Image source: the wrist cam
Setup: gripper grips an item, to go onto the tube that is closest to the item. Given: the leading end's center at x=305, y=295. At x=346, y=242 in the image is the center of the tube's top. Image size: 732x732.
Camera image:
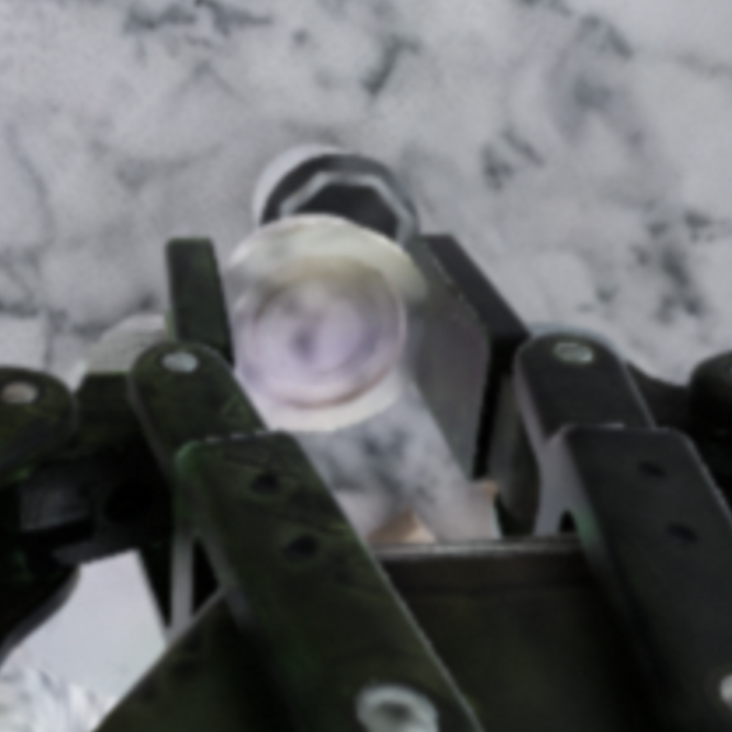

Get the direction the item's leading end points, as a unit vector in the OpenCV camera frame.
[-0.02, -0.45, 0.89]
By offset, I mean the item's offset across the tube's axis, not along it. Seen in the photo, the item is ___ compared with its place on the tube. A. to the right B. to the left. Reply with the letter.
B
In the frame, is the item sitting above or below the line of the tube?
Below
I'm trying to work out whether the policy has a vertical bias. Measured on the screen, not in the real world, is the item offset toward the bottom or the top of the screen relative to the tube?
Bottom
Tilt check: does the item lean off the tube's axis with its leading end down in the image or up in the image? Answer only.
Up
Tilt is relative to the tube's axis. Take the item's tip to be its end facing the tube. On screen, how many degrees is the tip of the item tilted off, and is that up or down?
19°, up
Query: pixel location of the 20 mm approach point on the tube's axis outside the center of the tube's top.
x=359, y=256
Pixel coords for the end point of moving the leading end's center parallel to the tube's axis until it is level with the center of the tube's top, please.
x=302, y=286
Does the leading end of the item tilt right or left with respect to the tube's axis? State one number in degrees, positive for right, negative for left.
-5
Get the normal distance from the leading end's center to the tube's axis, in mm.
10 mm
